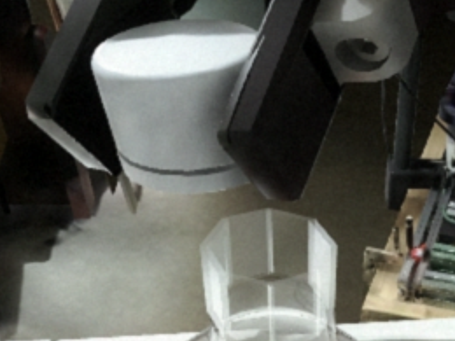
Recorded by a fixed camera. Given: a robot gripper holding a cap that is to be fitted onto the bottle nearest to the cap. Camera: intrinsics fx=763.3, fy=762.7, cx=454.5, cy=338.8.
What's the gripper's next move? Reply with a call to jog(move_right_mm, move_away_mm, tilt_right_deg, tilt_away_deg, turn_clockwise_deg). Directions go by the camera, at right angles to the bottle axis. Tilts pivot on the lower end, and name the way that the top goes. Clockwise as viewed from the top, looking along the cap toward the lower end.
jog(10.6, -9.2, 6, -3, 0)
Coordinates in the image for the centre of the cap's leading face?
[207, 153]
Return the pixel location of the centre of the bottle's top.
[269, 244]
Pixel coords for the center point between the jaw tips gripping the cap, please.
[163, 164]
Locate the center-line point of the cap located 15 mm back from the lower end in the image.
[190, 76]
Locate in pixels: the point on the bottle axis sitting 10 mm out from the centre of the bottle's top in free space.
[268, 201]
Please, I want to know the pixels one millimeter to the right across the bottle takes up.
5.1
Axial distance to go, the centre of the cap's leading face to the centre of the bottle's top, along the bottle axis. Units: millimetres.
15.2 mm
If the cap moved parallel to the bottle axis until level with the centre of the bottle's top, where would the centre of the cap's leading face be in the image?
[213, 219]
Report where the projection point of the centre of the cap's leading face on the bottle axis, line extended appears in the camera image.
[267, 177]
